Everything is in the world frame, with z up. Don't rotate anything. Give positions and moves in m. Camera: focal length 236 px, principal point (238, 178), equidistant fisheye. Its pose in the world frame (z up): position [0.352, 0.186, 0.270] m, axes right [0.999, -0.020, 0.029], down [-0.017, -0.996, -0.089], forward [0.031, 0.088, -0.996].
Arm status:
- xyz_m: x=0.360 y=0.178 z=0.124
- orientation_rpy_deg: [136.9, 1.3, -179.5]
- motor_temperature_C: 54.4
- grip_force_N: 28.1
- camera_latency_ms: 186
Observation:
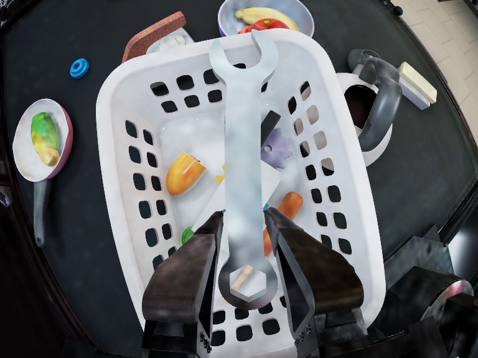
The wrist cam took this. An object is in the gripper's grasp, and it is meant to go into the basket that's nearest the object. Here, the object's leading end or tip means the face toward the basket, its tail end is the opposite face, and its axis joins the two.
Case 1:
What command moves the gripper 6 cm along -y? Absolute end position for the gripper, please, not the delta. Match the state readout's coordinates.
x=0.360 y=0.118 z=0.124

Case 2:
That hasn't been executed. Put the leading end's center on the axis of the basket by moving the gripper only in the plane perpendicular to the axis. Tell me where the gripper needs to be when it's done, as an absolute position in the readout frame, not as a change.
x=0.356 y=0.154 z=0.124

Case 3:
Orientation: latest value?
[136.9, 1.3, -179.5]
